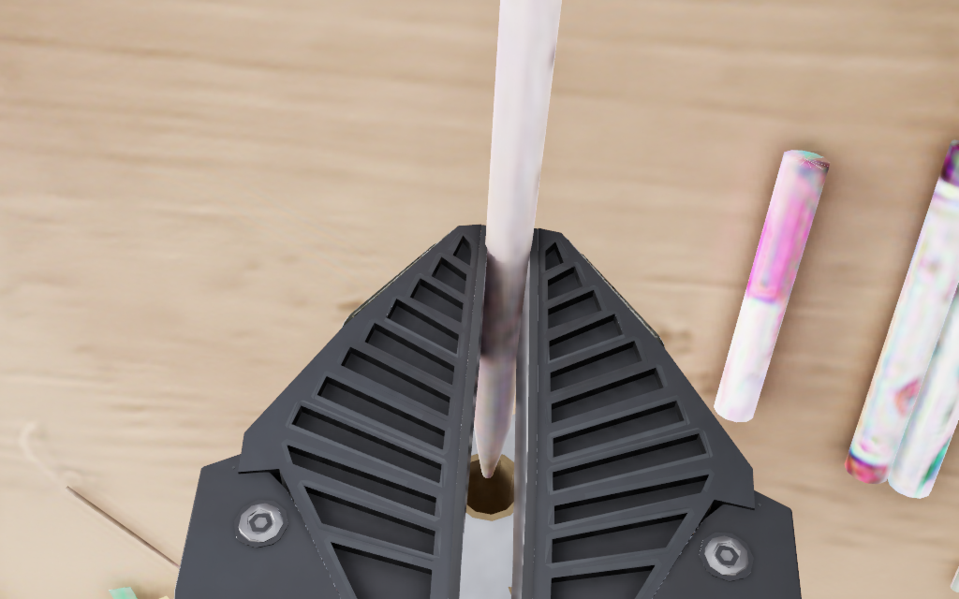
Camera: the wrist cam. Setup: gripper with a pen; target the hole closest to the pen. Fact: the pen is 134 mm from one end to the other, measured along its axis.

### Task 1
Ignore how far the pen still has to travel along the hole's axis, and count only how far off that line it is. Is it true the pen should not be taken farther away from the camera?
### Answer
Yes

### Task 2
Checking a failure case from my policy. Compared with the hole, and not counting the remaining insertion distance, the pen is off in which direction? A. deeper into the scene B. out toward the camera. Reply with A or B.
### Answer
A

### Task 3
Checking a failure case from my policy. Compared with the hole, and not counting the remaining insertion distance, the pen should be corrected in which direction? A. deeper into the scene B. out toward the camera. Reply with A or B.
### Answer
B
